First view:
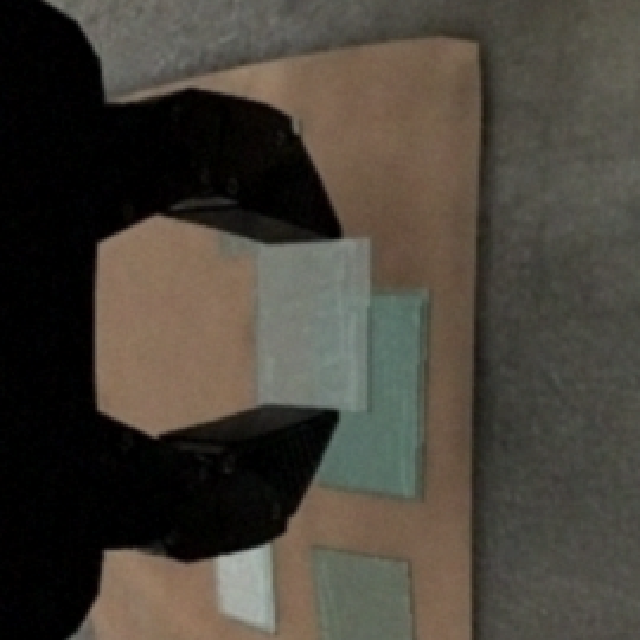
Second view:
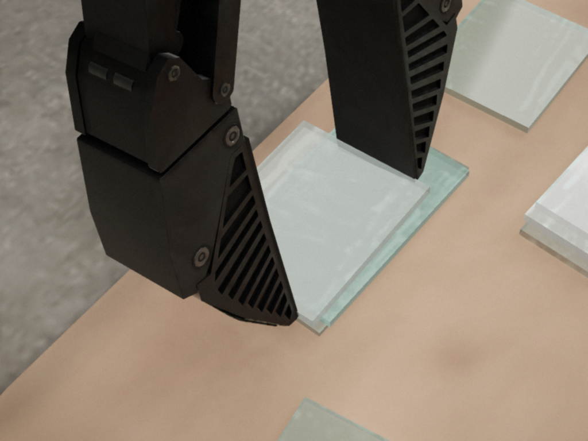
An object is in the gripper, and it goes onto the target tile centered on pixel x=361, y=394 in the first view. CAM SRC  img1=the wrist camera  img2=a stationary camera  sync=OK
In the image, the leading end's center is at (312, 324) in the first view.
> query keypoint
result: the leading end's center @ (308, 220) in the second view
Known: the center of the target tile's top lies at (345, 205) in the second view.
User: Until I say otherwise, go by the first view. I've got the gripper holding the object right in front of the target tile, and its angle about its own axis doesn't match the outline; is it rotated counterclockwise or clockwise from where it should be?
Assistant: It's rotated 2° counterclockwise from where it should be.
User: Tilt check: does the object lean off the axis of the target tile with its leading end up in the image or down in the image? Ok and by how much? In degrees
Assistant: up, 1°
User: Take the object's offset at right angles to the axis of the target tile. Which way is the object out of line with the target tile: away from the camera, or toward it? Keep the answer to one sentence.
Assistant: It is out of line away from the camera.
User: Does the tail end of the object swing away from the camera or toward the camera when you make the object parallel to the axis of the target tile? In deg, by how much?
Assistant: away, 3°
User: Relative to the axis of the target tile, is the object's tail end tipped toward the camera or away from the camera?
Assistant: toward
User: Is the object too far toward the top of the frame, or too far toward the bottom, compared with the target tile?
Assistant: Too far toward the top
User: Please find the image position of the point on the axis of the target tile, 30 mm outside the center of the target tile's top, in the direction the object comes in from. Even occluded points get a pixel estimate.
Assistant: (316, 404)
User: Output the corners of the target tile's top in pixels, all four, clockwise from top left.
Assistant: (313, 293), (421, 296), (415, 499), (310, 481)
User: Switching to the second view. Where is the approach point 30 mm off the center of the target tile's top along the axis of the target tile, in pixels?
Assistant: (347, 142)
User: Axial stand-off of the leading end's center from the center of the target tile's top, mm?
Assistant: 24.6 mm
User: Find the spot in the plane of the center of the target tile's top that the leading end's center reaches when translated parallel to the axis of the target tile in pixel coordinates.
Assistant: (308, 268)
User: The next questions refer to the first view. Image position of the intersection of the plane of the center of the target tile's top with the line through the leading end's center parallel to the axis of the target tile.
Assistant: (349, 324)
